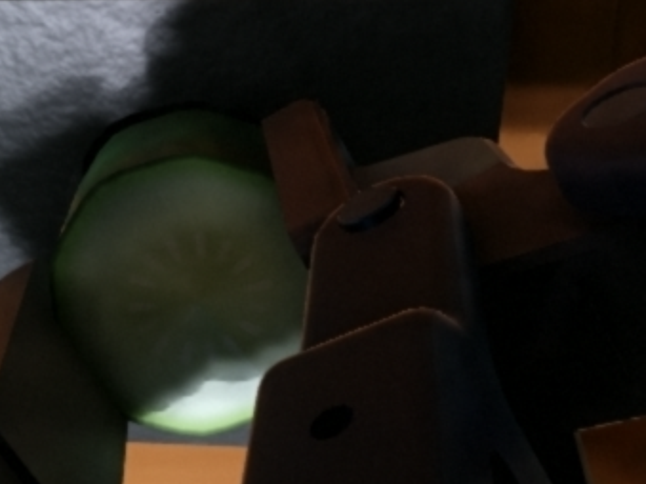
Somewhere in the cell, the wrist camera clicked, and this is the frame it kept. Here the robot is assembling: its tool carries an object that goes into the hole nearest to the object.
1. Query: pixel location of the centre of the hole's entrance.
[202, 233]

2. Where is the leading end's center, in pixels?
[200, 239]

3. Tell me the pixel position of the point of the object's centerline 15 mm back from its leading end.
[198, 284]

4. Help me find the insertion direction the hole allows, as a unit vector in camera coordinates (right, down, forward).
[0.11, -0.49, 0.86]

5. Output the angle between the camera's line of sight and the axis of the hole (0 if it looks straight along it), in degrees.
31°

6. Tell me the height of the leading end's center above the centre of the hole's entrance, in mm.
6.7 mm

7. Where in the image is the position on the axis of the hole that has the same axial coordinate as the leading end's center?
[198, 257]

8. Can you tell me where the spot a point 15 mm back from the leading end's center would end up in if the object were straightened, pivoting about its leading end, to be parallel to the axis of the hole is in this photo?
[188, 301]

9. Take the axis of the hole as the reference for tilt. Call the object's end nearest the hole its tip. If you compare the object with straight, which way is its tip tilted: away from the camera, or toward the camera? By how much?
Away from the camera, 10 degrees

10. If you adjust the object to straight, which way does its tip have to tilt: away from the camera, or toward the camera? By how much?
Toward the camera, 10 degrees

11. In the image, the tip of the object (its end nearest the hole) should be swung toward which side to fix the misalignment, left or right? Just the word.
right

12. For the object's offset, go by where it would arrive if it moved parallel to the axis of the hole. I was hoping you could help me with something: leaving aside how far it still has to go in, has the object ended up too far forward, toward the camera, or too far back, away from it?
forward

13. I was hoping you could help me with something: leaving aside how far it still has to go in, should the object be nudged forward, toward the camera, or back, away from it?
back
